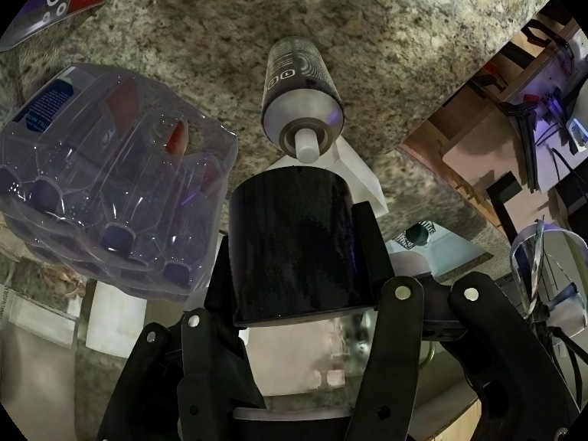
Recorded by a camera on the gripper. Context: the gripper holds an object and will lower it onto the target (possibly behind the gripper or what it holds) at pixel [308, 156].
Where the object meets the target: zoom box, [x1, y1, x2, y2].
[220, 110, 420, 310]
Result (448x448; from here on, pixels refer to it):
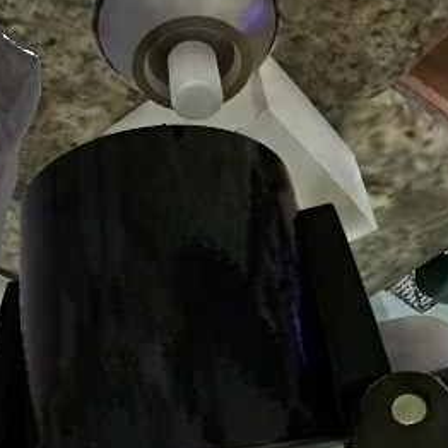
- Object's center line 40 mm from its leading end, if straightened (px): [164, 423]
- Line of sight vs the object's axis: 59.5°
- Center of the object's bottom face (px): [157, 213]
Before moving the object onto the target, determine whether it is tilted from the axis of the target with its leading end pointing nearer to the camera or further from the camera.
Nearer
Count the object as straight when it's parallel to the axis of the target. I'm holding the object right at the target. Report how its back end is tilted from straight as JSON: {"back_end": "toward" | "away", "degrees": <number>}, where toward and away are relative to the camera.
{"back_end": "away", "degrees": 6.4}
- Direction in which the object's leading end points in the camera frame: [-0.12, -0.88, 0.45]
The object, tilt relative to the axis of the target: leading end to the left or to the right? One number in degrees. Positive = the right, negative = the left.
-4.7
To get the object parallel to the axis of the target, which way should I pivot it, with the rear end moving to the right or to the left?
Left
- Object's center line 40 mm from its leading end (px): [186, 426]
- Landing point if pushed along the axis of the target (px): [153, 105]
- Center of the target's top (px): [197, 104]
